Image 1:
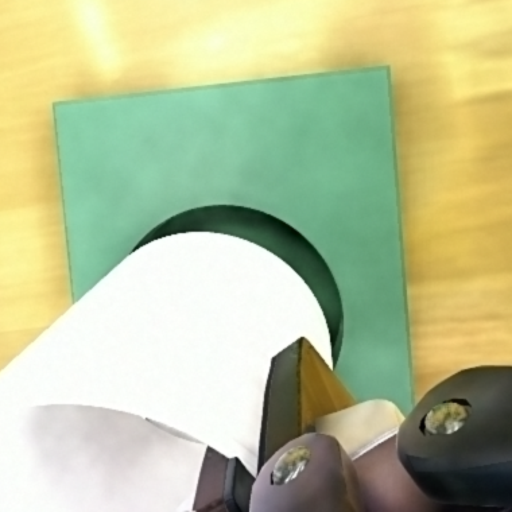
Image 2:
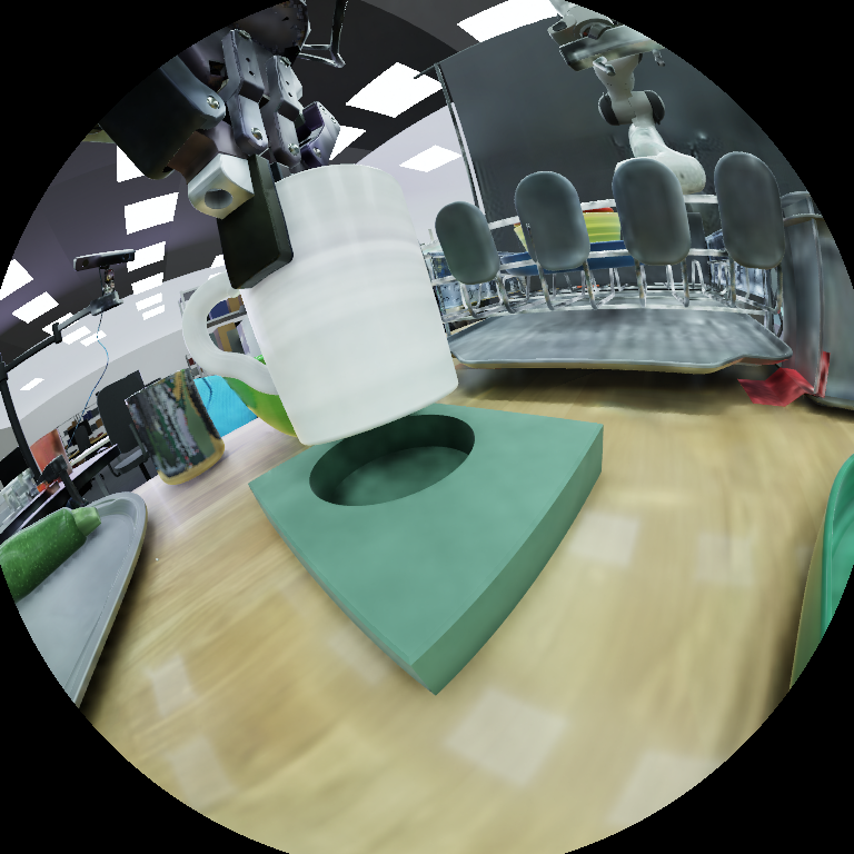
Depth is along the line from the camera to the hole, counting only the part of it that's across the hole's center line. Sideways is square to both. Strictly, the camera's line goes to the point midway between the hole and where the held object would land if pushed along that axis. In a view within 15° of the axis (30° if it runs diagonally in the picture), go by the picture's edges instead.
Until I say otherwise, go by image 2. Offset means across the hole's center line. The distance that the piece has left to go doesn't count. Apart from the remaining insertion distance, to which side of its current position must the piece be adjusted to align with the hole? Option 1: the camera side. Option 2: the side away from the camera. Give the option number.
1

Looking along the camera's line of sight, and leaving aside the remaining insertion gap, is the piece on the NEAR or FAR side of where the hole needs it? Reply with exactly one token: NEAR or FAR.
FAR

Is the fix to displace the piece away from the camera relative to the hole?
No

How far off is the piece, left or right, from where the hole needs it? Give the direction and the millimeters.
0.9 mm right

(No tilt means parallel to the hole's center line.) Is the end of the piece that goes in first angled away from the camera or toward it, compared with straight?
toward

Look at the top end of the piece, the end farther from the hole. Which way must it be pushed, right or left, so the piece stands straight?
Right
